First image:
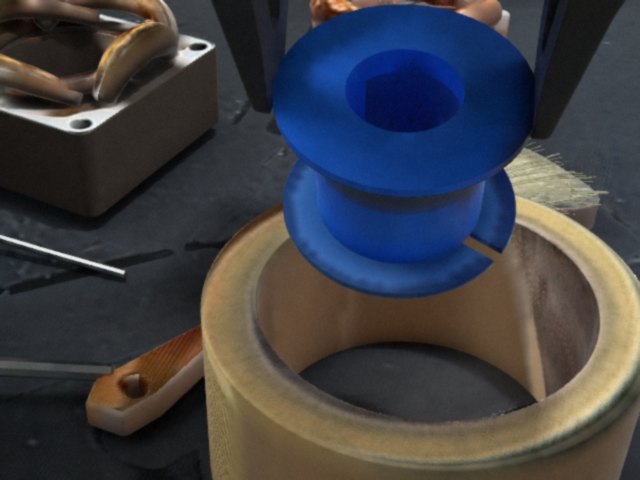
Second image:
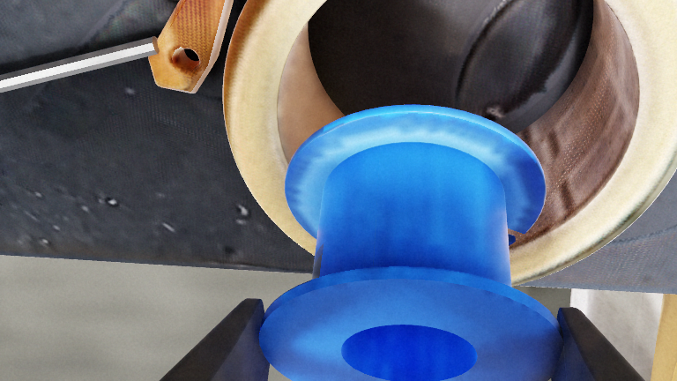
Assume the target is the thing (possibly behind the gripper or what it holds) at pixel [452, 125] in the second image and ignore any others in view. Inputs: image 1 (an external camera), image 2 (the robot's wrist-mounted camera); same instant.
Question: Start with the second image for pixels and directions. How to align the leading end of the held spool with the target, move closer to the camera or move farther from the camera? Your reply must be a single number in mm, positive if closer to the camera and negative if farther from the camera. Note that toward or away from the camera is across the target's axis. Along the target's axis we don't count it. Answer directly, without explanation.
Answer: +1
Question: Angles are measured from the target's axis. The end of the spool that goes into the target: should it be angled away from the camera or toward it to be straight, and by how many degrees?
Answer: Away from the camera, 17°
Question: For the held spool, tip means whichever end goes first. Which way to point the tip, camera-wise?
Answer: Away from the camera.
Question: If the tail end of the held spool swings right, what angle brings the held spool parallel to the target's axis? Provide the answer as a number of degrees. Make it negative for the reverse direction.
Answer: +1
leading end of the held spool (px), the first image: (398, 203)
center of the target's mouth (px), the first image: (427, 295)
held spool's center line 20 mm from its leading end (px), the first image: (402, 140)
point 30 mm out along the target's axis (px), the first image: (440, 186)
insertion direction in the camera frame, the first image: [-0.02, 0.81, 0.59]
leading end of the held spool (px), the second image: (412, 193)
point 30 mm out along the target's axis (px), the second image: (457, 206)
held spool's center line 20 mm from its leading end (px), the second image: (411, 282)
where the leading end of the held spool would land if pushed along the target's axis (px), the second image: (414, 128)
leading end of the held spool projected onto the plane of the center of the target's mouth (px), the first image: (391, 292)
